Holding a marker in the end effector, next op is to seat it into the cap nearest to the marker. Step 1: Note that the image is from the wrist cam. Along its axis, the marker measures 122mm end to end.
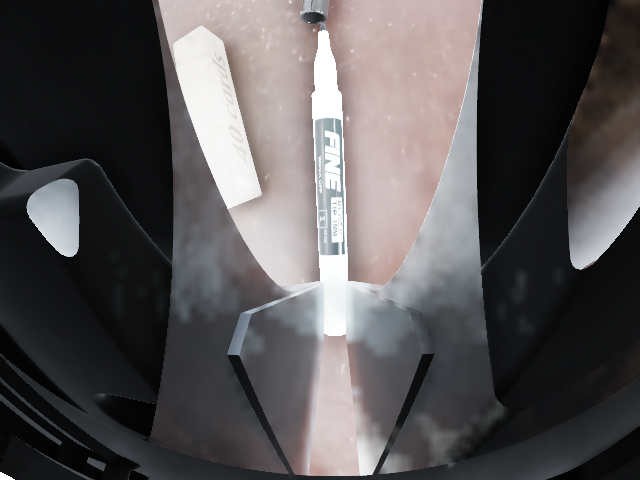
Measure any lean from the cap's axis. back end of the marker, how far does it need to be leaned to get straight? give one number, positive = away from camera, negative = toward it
+5°

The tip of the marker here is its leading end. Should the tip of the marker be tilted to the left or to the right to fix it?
The tip should be tilted to the right.

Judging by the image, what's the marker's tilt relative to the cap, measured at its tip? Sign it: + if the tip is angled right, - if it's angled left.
-7°
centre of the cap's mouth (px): (313, 17)
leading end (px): (322, 22)
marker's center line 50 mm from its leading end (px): (328, 135)
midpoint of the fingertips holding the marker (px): (333, 292)
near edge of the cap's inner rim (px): (314, 12)
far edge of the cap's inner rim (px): (313, 23)
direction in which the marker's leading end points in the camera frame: [-0.04, -1.00, -0.05]
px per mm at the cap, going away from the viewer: 1.2
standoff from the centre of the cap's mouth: 0.23 cm
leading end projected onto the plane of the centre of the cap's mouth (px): (323, 18)
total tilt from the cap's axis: 8 deg
